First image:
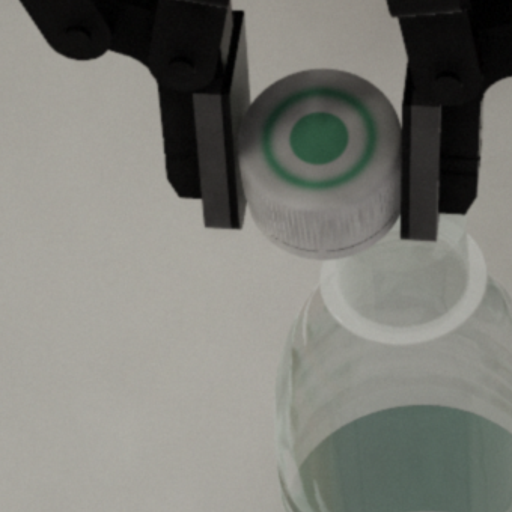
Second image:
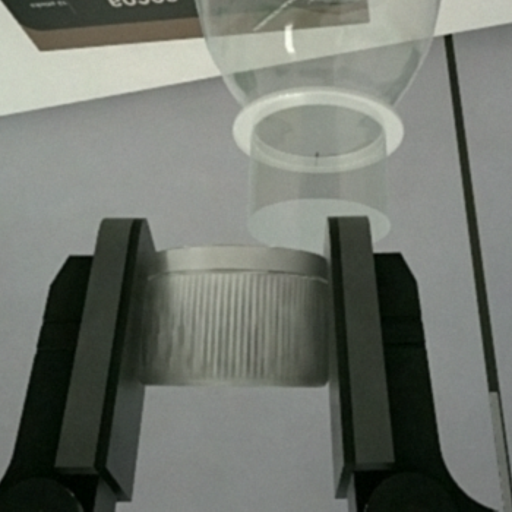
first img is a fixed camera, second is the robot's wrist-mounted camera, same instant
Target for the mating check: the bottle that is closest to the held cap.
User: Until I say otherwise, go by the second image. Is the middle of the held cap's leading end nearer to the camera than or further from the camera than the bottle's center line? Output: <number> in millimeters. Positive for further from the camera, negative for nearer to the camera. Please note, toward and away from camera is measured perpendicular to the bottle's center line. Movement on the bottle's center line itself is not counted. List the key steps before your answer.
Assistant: The second image: leading end at (239, 259), bottle at (318, 228)
The first image: leading end at (326, 188), bottle at (399, 217)
Let g be the gap along the axis, d the offset away from the second image's camera, and s the offset to the right in the second image
s ≈ -13.5 mm
In the second image it looks 5.2 mm out along the axis: 0.93 g + 0.37 d + 0.02 s = 5.2
In the first image it looks 6.2 mm out along the axis: 0.61 g - 0.78 d - 0.11 s = 6.2
Solving: g = 6.3 mm, d = -1.1 mm
Answer: -1.1
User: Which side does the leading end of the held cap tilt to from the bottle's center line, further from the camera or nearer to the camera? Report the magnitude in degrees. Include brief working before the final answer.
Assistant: Leading end at (239, 259)
10 mm back along its center line: (236, 322)
If it were straight, that would be at (235, 320)
The difference has a component of 3.0 px further from the camera
At about 1.7 px/mm, that's 3.0 / 1.7 = 1.8 mm
Its tail end leans asin(1.8 / 10) = 10° that way, so its leading end points nearer to the camera
Answer: Nearer, 10 deg
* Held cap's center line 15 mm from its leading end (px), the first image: (321, 150)
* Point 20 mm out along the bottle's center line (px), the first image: (395, 150)
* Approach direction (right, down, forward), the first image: [0.07, 0.57, 0.82]
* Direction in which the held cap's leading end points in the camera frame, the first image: [0.09, 0.42, 0.90]
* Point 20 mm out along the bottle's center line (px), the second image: (319, 347)
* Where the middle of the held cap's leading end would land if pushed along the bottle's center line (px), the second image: (241, 224)
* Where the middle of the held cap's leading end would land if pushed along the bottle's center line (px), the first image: (328, 209)
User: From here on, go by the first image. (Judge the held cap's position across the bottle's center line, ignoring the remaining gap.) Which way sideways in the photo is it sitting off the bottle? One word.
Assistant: left
